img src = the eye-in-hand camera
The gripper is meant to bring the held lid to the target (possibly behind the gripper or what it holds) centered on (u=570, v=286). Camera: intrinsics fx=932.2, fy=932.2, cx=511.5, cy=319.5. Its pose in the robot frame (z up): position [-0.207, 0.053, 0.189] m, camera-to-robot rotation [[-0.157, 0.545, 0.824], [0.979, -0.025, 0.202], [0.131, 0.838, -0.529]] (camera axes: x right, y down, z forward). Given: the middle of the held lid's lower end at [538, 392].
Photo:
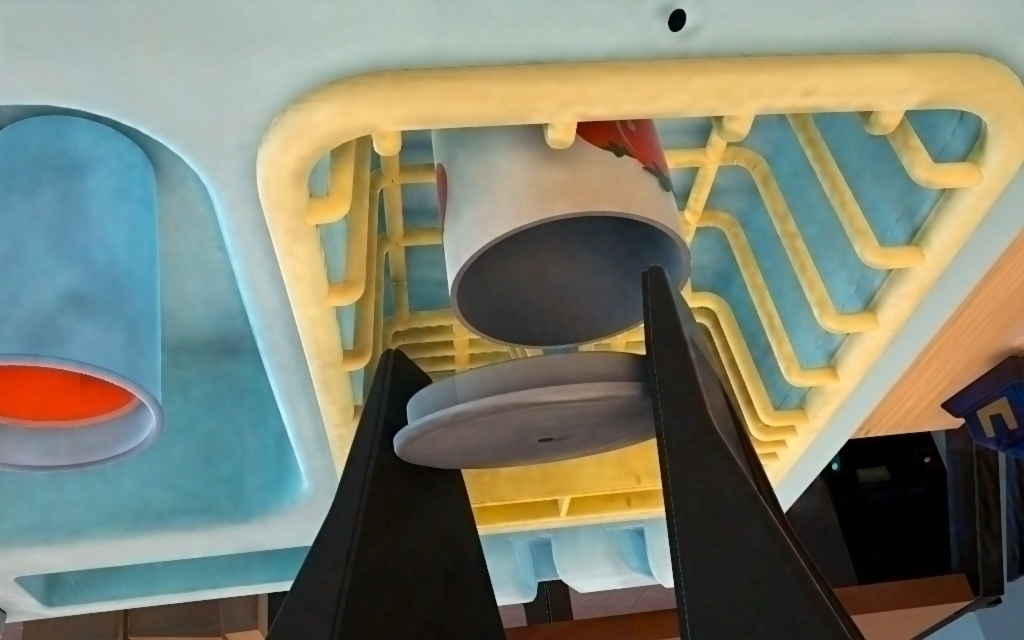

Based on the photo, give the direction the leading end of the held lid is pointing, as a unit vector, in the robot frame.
[-0.22, -0.04, -0.97]
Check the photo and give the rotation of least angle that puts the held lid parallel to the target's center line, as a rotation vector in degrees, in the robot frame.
[2, -13, 0]
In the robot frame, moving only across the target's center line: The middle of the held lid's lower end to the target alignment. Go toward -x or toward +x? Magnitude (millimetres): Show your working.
Move to the right ≈ 8.5 mm, along [-0.29, 0.96, 0.00]
Move further from the camera ≈ 12.7 mm, along [0.96, 0.29, 0.00]
x: 8.5 × -0.29 + 12.7 × 0.96 = 9.7 mm
So: +x, 9.7 mm
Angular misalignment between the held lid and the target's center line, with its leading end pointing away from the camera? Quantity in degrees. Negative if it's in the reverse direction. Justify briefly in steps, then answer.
If it were straight, the held lid would be seen about 63° from end-on
It's seen about 76° from end-on
Its tail end leans 76 - 63 = 13° further from the camera, so its leading end points nearer to the camera
So: -13
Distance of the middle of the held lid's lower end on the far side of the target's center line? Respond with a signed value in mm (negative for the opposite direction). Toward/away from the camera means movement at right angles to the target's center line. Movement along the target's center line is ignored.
-12.7
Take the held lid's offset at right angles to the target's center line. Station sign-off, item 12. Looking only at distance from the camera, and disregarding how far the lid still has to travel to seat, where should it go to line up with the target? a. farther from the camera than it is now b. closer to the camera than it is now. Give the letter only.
a
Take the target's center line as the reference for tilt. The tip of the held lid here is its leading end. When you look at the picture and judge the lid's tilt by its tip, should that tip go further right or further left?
The tip should go further left.
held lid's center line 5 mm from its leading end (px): [543, 423]
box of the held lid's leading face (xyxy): [406, 350, 669, 425]
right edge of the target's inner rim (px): [685, 265]
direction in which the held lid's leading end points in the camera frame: [-0.13, -0.94, 0.33]
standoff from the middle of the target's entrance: 26.8 mm
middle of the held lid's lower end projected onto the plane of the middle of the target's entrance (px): [515, 255]
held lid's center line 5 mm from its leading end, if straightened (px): [543, 421]
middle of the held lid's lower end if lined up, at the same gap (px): [596, 417]
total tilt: 13 degrees
